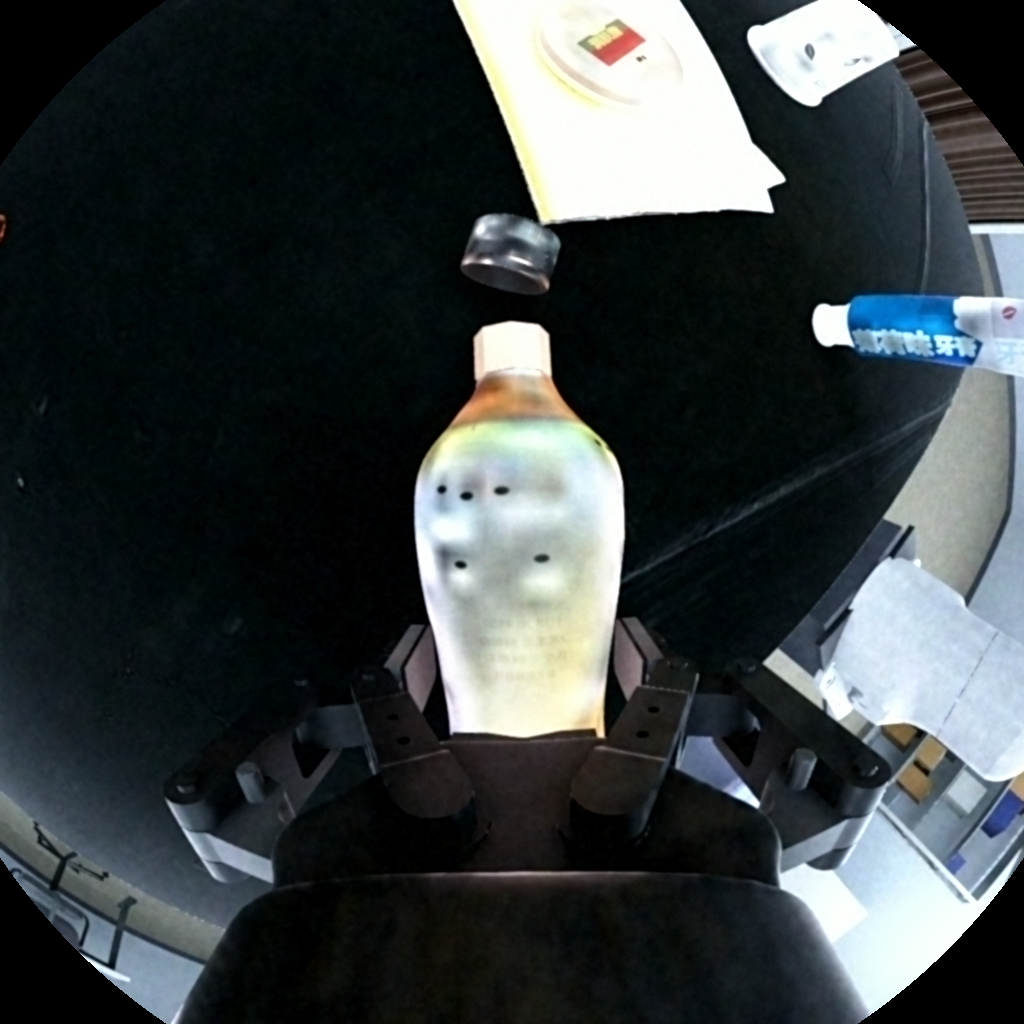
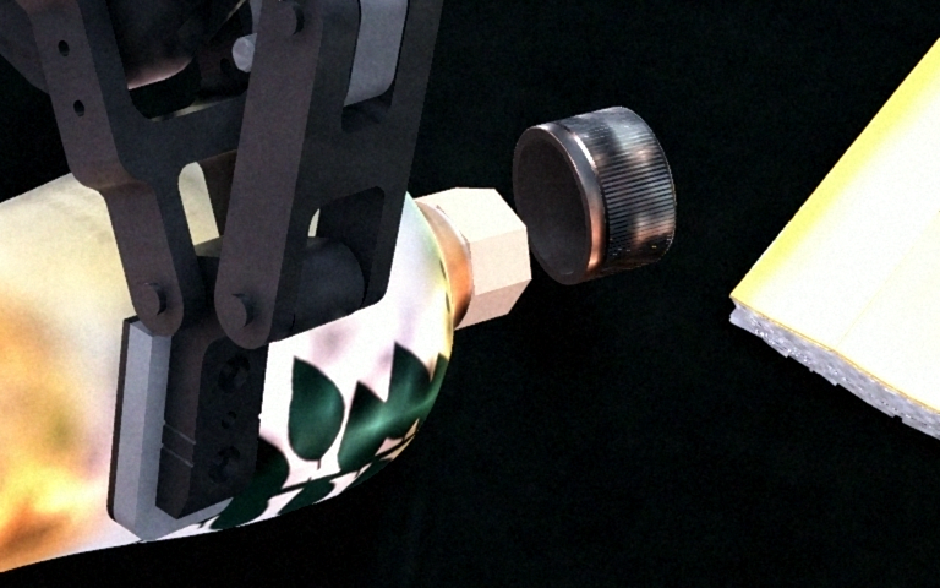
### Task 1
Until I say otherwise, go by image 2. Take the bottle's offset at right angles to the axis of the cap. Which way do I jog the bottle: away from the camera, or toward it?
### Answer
away

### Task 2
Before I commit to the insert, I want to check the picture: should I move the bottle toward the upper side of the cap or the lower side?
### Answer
Move it toward the upper side in the picture.

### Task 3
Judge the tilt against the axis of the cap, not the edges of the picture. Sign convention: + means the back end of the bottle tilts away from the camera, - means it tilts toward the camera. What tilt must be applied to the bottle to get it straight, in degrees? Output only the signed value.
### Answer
+21.2

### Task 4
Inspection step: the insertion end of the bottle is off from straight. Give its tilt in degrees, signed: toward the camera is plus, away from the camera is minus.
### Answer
-21.2°

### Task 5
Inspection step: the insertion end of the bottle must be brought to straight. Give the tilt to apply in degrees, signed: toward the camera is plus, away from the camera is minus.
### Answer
21.2°
